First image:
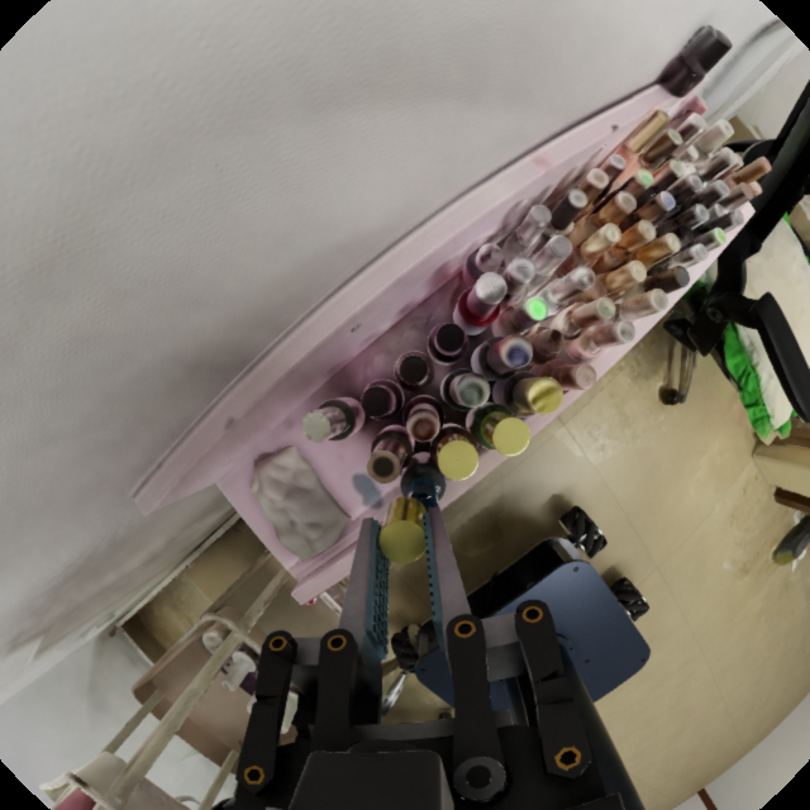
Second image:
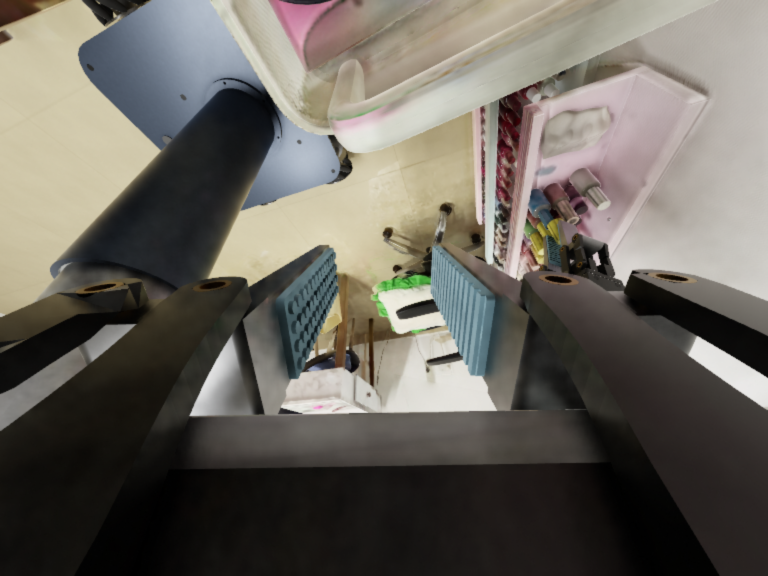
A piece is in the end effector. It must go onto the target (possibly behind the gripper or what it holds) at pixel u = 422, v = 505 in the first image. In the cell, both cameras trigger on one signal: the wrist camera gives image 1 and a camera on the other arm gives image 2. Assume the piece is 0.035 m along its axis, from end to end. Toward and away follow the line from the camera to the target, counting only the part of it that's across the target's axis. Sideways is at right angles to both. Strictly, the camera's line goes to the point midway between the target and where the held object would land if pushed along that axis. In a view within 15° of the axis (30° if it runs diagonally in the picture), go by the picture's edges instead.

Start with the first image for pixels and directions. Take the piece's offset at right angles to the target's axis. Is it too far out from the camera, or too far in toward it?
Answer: Too far out from the camera, 4.9 mm.
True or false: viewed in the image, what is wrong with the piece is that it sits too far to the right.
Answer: False
